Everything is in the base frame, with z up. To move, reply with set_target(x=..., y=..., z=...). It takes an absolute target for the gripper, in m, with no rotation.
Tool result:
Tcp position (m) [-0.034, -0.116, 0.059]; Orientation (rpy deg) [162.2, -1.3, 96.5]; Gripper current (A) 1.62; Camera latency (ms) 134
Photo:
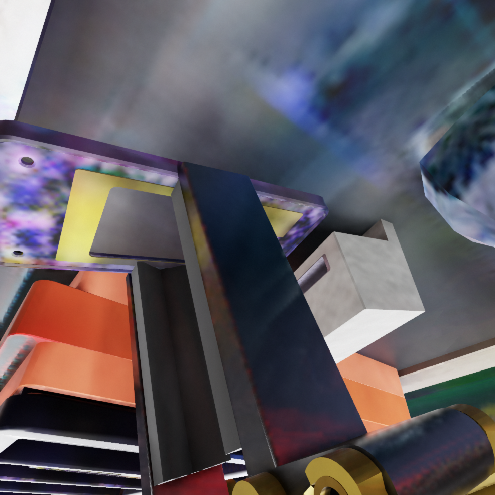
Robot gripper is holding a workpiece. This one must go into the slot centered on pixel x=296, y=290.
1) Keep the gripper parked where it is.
set_target(x=-0.034, y=-0.116, z=0.059)

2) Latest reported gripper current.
1.62 A
